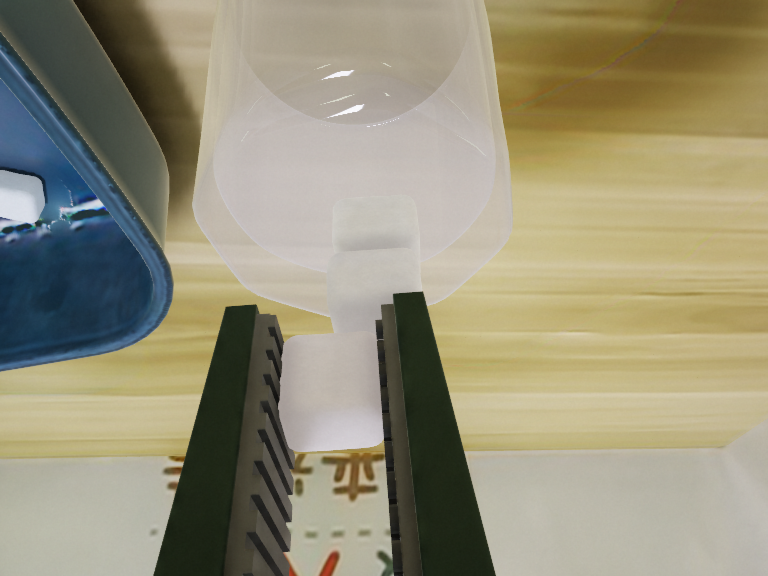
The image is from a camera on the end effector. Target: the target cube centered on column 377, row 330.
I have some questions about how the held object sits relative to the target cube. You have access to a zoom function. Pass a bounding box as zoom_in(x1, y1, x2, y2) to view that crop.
zoom_in(210, 210, 510, 510)
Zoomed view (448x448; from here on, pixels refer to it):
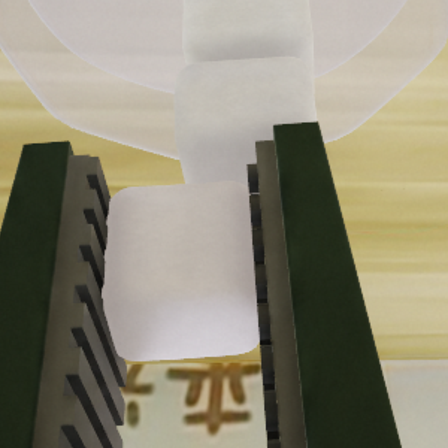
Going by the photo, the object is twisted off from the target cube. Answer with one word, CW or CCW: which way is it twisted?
CW
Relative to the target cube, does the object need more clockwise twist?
No.
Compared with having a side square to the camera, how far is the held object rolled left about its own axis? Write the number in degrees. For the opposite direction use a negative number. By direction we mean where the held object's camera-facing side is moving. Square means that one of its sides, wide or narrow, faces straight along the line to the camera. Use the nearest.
+4
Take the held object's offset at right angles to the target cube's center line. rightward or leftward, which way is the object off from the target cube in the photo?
leftward
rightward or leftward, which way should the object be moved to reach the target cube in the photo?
rightward
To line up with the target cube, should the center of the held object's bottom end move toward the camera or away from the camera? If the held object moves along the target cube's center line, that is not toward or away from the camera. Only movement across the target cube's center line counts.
toward
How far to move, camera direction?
1.6 mm toward the camera.
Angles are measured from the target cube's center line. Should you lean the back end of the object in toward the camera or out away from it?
away
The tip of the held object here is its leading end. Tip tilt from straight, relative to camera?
3° away from the camera.
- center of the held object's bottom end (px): (184, 207)
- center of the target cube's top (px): (250, 179)
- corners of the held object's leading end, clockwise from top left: (108, 179), (251, 171), (252, 232), (123, 240)
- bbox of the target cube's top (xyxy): [177, 136, 315, 218]
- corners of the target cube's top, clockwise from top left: (177, 146), (315, 136), (314, 209), (193, 218)
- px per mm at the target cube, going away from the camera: 4.8
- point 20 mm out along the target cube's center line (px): (259, 346)
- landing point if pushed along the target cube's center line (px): (184, 189)
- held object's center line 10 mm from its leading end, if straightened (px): (183, 287)
